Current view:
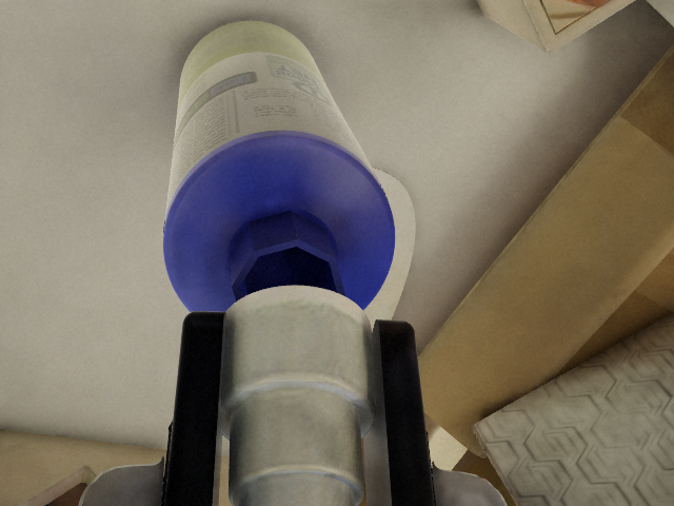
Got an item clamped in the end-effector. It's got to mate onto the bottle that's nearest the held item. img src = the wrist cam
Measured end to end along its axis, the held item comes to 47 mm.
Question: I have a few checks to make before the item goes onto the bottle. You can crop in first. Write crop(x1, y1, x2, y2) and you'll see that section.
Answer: crop(110, 106, 510, 506)
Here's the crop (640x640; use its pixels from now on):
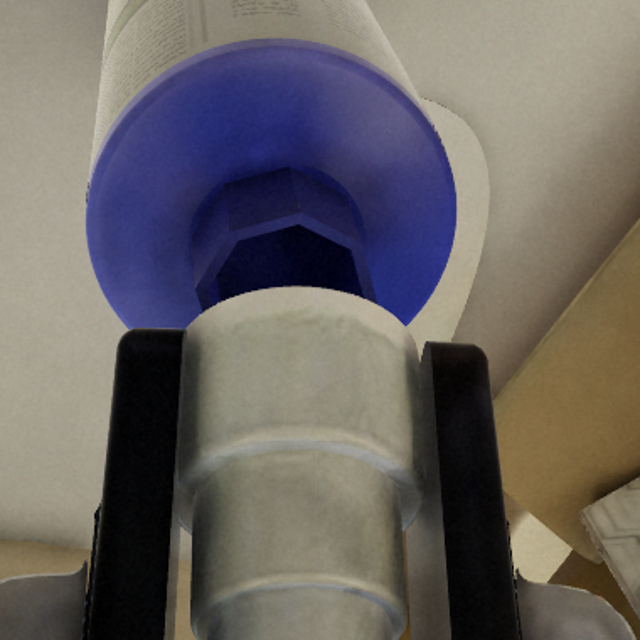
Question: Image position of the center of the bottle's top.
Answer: (287, 296)
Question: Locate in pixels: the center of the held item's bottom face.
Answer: (296, 362)
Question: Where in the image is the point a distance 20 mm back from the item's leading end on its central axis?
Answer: (296, 522)
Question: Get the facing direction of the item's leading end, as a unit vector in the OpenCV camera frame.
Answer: [-0.03, -0.75, 0.66]
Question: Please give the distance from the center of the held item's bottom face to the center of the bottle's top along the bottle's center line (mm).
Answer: 14.0
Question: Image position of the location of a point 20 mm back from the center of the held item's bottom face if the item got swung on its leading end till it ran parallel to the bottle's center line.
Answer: (317, 473)
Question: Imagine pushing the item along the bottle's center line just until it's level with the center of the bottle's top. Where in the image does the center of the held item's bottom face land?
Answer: (284, 299)
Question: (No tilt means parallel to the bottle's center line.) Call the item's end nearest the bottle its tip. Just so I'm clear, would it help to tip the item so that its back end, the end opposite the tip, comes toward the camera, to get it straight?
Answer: Yes
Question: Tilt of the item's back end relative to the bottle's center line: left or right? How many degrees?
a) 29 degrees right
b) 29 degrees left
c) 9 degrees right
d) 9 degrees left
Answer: d
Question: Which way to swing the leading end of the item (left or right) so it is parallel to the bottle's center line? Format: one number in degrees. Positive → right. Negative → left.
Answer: -9
